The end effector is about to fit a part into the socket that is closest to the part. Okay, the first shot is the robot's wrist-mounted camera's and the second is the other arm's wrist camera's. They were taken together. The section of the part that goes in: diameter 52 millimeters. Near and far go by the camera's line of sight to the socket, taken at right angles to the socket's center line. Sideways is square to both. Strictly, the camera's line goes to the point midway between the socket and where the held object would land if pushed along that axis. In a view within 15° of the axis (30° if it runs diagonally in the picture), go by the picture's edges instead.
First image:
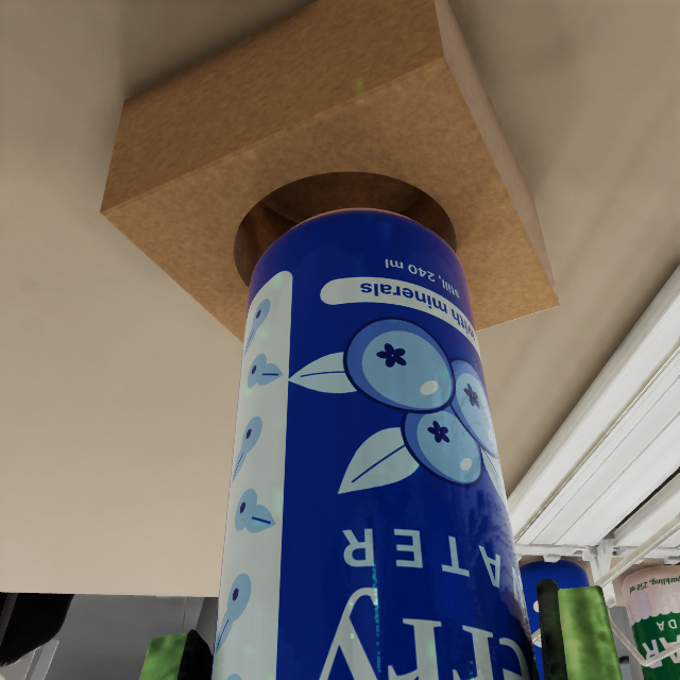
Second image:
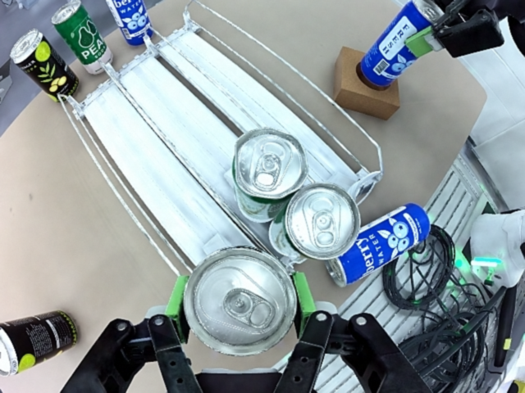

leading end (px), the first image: [357, 282]
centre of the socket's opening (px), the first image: [345, 256]
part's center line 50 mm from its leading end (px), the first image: [364, 454]
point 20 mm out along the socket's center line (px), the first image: [348, 319]
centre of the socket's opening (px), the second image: [373, 75]
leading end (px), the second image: [375, 72]
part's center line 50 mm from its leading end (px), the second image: [394, 51]
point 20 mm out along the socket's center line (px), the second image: [379, 66]
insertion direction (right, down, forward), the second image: [-0.06, 0.21, 0.98]
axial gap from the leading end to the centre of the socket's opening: 8.4 mm
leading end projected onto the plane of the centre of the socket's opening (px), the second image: [372, 75]
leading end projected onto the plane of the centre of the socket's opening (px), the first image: [355, 256]

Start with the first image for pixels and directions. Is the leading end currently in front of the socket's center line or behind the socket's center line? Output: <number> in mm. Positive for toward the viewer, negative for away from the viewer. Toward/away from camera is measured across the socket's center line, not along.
-0.4

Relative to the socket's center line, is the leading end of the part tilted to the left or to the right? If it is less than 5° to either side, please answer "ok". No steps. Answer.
ok

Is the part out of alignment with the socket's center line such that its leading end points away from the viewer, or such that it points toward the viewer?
away

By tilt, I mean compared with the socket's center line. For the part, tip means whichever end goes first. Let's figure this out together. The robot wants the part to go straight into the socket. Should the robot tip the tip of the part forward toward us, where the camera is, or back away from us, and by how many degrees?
Forward toward us, 6 degrees.
